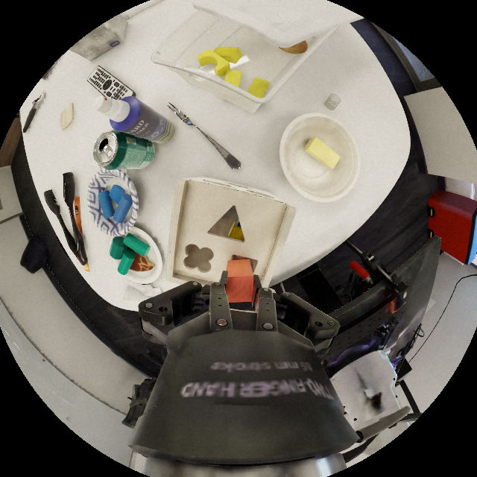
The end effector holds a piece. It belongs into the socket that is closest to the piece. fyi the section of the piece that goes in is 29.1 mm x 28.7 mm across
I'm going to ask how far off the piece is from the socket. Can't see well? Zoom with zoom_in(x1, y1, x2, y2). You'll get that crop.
zoom_in(210, 240, 310, 340)
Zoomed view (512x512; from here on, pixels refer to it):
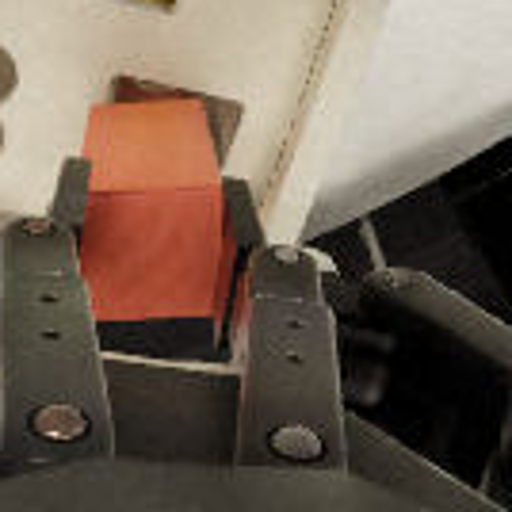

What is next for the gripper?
Tilt the piece's tail end 11 degrees away from the camera, pivoting on its leading end. Turn it 18 degrees clockwise, as seen from its tail end. Move the piece 3.5 mm right. Then push it straight in.

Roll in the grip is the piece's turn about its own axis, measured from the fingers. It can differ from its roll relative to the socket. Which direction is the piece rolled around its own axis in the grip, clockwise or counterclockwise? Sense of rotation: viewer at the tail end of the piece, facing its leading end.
counterclockwise

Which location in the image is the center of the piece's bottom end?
[149, 154]

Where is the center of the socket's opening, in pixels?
[162, 146]

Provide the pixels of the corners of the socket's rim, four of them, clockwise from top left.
[113, 73], [246, 103], [208, 212], [83, 185]

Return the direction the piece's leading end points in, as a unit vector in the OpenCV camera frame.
[-0.01, -0.16, 0.99]
